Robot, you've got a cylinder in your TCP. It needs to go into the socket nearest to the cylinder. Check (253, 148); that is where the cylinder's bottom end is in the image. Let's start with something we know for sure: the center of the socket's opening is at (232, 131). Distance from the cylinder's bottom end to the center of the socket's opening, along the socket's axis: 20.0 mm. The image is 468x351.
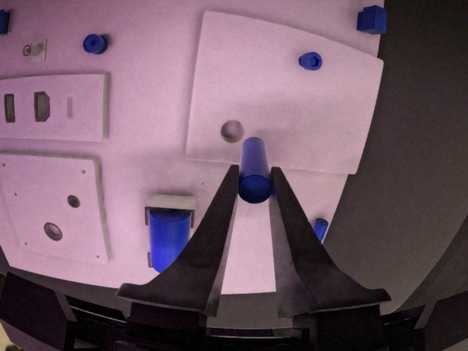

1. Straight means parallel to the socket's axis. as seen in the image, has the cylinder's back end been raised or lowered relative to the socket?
it's been lowered.
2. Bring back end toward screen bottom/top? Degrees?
Toward screen top, 5°
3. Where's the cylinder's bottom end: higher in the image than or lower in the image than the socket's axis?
lower
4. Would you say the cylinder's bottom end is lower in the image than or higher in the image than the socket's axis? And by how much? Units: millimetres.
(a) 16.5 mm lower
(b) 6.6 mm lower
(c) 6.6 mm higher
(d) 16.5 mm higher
b
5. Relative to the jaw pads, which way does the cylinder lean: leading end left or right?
right
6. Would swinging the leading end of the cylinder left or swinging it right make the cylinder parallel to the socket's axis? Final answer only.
left
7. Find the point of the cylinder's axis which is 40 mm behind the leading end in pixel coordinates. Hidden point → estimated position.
(254, 179)
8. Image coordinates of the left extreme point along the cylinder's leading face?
(241, 147)
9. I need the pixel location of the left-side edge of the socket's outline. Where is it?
(220, 132)
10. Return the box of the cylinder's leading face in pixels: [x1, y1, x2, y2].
[241, 136, 266, 159]
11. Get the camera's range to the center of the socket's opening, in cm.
17.2 cm
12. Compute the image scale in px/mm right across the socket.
1.4
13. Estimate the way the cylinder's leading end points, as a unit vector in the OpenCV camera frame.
[0.07, -0.49, 0.87]
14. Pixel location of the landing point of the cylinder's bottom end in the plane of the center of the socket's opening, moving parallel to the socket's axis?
(247, 139)
